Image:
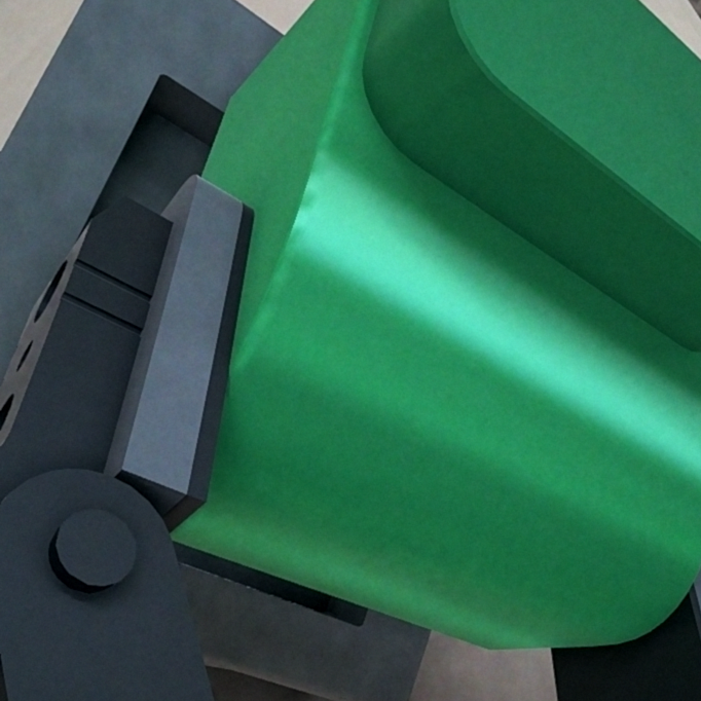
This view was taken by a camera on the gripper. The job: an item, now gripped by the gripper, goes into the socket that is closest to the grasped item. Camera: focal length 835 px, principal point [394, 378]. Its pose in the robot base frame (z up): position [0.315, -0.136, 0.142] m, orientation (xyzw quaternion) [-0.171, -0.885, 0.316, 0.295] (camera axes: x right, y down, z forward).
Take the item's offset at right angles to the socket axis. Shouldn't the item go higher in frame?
Yes

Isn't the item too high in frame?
No

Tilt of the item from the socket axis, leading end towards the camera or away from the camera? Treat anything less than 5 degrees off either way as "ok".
Towards

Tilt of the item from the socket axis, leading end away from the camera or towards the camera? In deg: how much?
8 degrees towards

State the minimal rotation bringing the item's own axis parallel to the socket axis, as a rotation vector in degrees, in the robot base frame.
[-11, 7, -3]

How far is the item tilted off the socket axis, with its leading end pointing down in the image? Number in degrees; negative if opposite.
+11

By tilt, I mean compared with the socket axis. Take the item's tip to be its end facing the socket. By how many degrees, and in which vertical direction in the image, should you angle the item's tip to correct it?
11° up

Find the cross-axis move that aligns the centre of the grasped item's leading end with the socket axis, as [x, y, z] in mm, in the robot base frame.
[8.0, -3.6, 1.6]

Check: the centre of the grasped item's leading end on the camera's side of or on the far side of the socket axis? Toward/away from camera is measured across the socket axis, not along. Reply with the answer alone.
Far side

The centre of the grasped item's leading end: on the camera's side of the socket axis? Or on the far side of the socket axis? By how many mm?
7.9 mm to the far side

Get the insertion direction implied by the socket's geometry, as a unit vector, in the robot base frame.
[-0.12, -0.60, -0.79]

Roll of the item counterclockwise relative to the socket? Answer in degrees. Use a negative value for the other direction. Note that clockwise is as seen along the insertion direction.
+1

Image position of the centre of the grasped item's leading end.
[361, 375]

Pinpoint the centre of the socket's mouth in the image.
[266, 362]

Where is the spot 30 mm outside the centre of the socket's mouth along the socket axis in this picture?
[364, 343]

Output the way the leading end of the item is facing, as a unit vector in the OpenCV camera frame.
[-0.60, 0.27, 0.75]

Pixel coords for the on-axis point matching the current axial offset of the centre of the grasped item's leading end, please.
[308, 354]

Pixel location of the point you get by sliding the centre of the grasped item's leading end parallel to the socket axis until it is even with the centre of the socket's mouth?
[316, 381]
